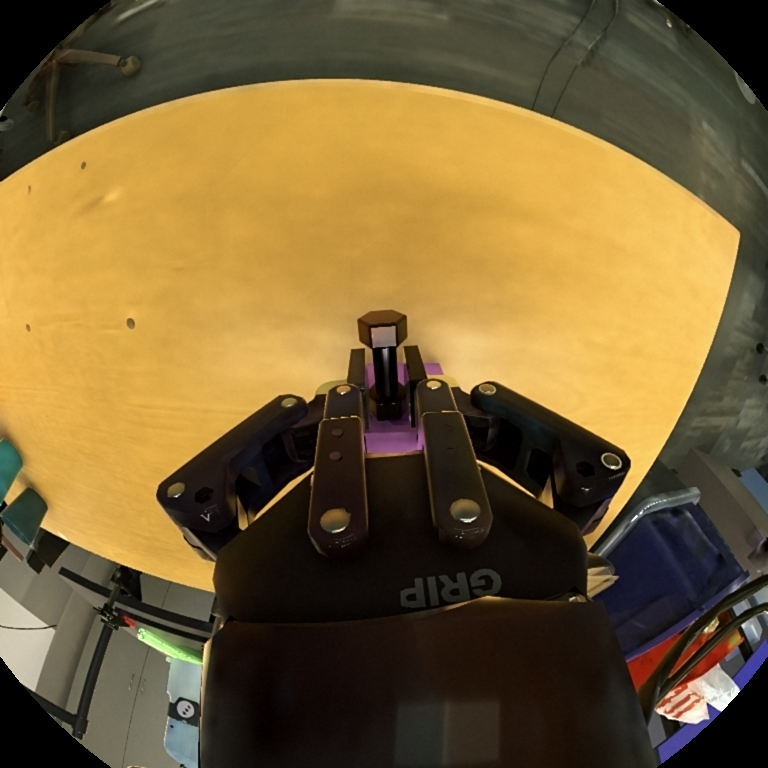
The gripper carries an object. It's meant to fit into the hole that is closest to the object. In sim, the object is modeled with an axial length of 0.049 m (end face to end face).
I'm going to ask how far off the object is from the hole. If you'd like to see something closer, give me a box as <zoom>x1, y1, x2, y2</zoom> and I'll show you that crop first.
<zoom>310, 240, 510, 440</zoom>
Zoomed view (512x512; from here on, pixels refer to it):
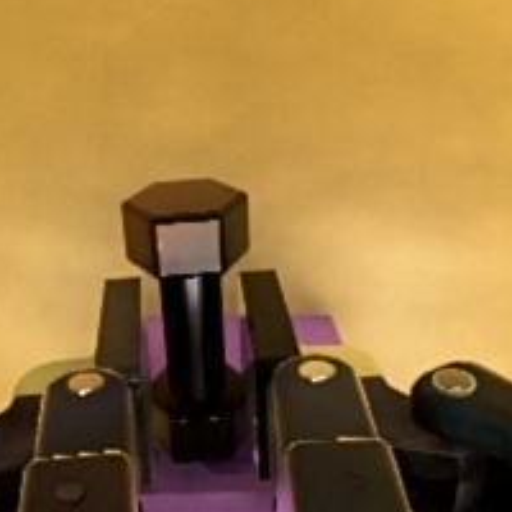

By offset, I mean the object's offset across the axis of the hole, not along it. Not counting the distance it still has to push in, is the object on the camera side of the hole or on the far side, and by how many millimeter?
On the camera side, 3 mm.

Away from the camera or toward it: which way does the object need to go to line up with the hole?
away

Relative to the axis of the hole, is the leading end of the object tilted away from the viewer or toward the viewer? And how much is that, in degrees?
away, 2 deg

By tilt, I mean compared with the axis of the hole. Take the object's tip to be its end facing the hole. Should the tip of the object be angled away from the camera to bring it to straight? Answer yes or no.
no

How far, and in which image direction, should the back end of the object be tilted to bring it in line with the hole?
4° to the right
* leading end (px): (201, 436)
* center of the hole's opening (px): (244, 436)
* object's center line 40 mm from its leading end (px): (187, 246)
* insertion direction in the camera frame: [-0.01, 0.87, 0.50]
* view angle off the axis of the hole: 56 deg
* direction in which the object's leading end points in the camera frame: [0.06, 0.85, 0.52]
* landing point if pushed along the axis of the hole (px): (201, 442)
